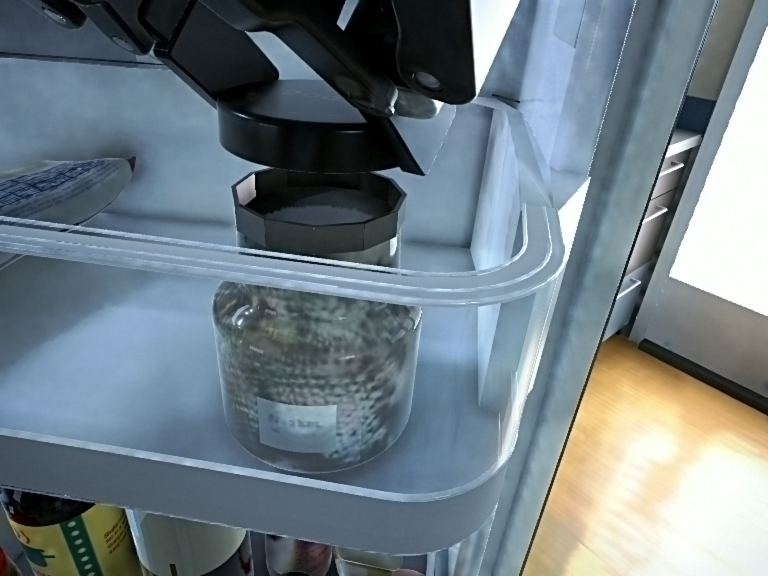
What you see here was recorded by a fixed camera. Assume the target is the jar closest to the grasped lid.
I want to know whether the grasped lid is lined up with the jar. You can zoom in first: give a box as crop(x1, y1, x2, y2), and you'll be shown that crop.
crop(160, 0, 530, 370)
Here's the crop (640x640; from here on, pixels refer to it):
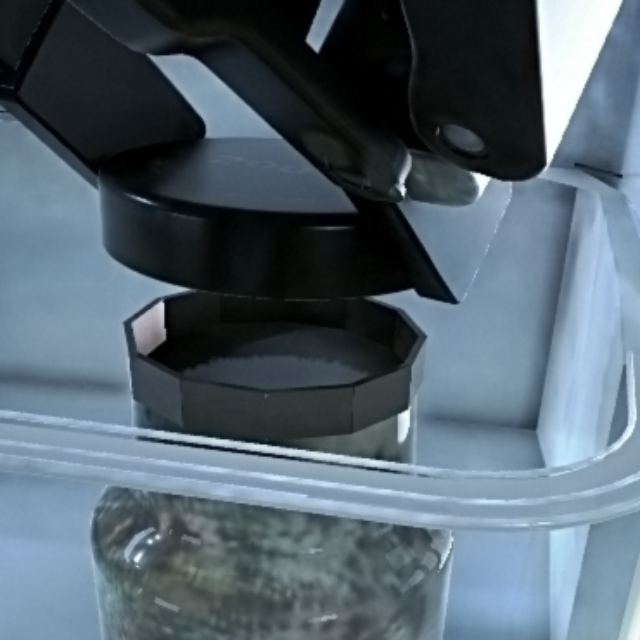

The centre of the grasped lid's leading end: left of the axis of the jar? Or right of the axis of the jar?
right

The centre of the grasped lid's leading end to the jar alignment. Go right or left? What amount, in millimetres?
1 mm left
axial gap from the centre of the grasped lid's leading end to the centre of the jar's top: 14 mm

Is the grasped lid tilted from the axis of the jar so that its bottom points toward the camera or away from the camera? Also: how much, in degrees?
1° toward
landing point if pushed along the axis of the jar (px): (283, 324)
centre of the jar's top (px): (277, 328)
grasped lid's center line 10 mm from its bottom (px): (285, 181)
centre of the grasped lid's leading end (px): (284, 243)

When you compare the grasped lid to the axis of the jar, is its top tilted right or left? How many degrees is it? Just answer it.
0°
